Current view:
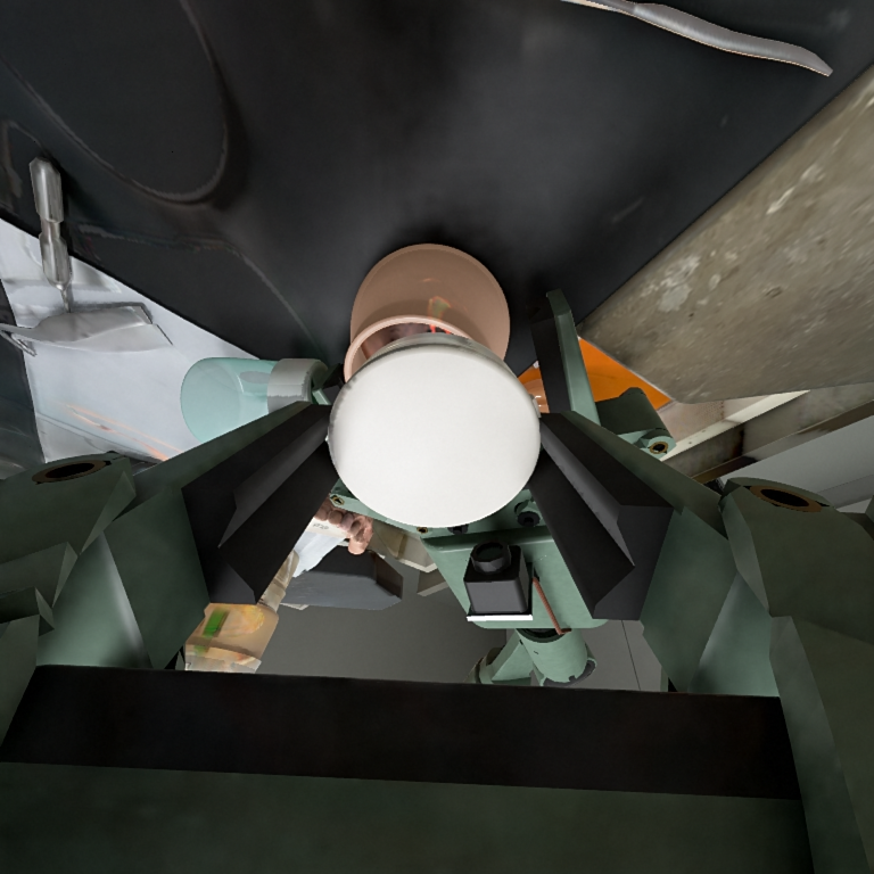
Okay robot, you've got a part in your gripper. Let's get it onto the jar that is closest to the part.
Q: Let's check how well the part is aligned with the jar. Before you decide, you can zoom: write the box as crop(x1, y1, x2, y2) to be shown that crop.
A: crop(230, 230, 580, 580)
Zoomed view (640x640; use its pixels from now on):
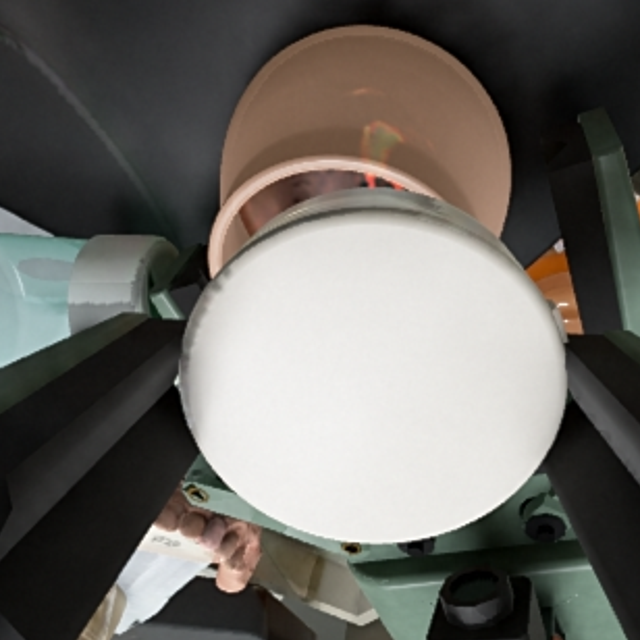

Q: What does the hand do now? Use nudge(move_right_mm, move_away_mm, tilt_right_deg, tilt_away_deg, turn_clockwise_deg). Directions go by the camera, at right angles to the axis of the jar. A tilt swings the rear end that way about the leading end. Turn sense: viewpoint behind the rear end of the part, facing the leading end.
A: nudge(-7.6, -4.1, -2, 16, 0)

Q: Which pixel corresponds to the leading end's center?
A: (374, 351)

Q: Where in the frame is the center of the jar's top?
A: (343, 287)

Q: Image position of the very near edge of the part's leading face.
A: (407, 189)

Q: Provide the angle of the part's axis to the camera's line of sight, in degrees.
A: 27.6 deg

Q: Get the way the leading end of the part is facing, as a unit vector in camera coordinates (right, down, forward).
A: [0.02, -0.50, 0.86]

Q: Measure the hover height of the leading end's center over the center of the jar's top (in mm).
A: 11 mm

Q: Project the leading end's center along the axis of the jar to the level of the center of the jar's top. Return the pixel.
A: (380, 312)

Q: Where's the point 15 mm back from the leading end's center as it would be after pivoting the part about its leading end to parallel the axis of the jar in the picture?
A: (365, 416)

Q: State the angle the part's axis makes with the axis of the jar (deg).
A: 16.2 deg
